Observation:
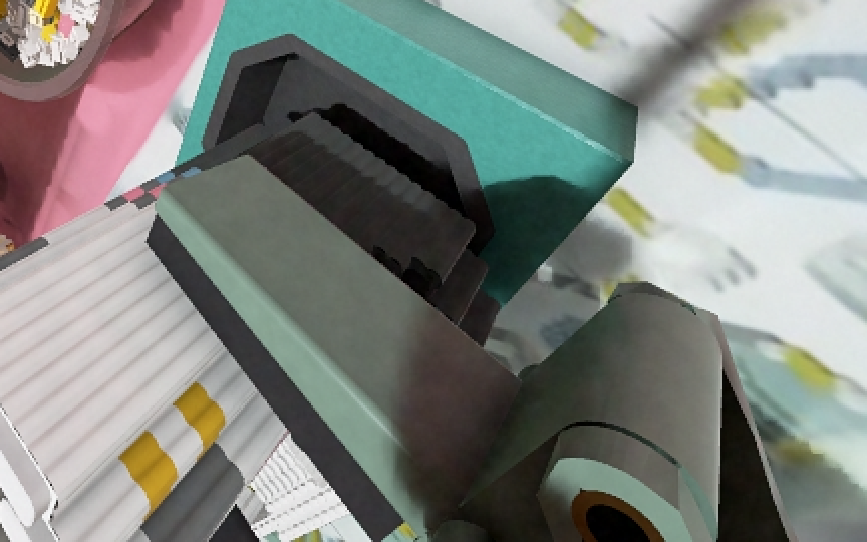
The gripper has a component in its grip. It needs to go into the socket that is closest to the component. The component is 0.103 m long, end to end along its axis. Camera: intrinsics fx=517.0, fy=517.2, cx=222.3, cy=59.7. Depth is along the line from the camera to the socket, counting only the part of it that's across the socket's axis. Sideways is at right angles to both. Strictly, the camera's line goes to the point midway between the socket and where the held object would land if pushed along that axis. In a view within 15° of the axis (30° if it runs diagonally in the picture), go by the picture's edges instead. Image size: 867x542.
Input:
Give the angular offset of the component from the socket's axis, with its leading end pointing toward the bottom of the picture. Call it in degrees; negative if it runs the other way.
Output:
1
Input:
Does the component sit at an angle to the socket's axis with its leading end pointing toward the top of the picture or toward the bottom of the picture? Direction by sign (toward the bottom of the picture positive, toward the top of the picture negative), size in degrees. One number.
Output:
1
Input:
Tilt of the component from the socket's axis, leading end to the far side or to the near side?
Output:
far side
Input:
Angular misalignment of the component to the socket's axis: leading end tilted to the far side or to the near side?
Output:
far side
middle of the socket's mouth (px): [320, 179]
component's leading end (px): [338, 246]
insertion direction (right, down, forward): [0.62, -0.23, 0.75]
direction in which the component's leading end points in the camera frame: [0.62, -0.18, 0.77]
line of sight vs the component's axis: 39 deg
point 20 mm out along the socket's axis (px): [286, 207]
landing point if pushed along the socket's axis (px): [356, 226]
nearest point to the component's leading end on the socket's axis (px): [300, 195]
